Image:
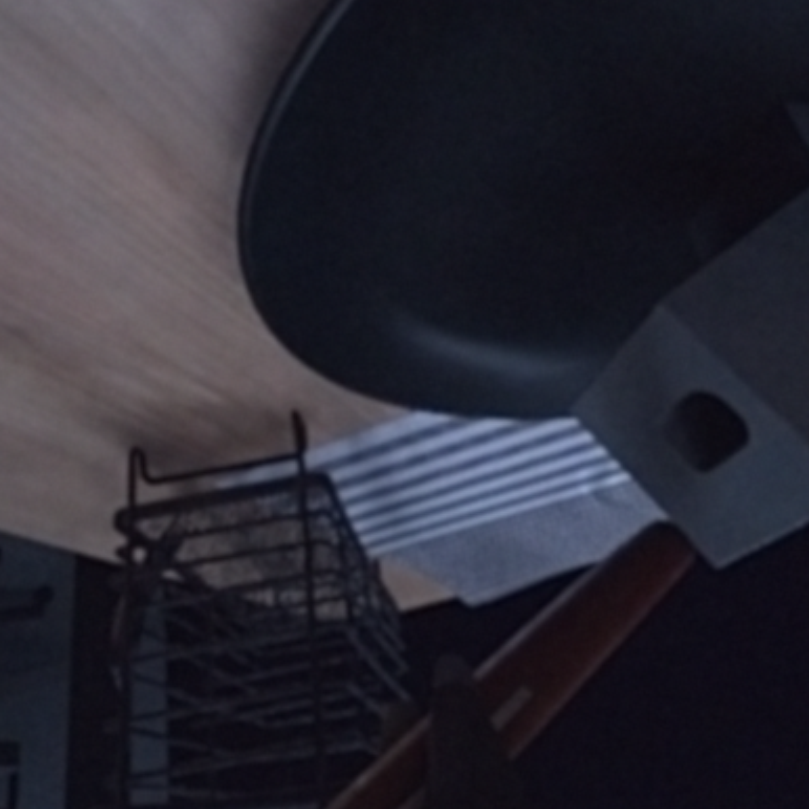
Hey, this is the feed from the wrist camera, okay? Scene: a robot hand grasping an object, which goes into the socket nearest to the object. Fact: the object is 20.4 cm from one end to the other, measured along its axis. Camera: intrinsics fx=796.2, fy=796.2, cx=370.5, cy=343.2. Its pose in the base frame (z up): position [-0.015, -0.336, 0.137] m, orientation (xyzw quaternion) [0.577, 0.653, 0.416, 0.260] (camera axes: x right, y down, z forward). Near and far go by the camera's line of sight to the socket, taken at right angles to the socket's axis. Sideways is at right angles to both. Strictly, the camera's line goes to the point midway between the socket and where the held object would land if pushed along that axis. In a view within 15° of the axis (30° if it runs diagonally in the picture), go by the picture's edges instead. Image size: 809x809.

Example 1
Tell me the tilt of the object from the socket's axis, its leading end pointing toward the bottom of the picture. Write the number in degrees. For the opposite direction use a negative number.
+1
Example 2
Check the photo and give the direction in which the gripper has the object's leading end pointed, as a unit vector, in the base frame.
[0.34, 0.82, -0.46]
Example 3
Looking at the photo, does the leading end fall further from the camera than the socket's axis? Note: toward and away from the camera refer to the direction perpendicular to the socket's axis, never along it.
yes
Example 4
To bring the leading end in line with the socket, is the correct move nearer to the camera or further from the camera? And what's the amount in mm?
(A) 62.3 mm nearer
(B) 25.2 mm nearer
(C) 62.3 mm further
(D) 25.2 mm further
B
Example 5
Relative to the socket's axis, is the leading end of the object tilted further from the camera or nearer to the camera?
further
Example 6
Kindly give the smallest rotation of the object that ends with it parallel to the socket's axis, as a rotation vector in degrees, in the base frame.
[-2, 11, 19]
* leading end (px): (658, 549)
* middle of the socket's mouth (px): (702, 430)
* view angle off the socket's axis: 49 degrees
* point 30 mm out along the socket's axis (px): (602, 521)
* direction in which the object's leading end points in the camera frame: [0.66, -0.21, 0.72]
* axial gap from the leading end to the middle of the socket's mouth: 9.5 mm
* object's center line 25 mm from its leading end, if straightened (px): (579, 627)
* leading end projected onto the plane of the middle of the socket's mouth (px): (685, 523)
